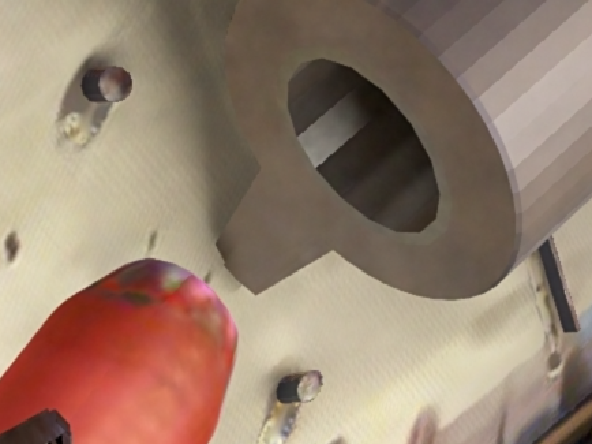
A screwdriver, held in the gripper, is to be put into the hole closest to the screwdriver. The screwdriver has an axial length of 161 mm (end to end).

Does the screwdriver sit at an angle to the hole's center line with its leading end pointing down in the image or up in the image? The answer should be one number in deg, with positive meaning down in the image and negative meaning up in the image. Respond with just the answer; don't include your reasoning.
-11
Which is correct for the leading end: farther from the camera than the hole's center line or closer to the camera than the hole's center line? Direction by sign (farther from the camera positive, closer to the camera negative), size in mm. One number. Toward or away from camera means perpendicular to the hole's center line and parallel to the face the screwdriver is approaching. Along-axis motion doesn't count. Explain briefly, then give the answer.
Leading end at (192, 293), hole at (361, 149)
Gap along the axis ≈ 30.6 mm
Pushed straight in, it lands at (372, 137)
Its miss has a component of 16.5 px closer to the camera
Scale that way ≈ 4.57 px/mm
Offset = 16.5 / 4.57 = 3.6 mm
Final answer: -3.6
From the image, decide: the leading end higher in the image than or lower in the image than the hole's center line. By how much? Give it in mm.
0.2 mm higher
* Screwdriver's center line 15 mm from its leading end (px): (116, 392)
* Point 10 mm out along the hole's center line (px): (304, 198)
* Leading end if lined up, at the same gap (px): (184, 302)
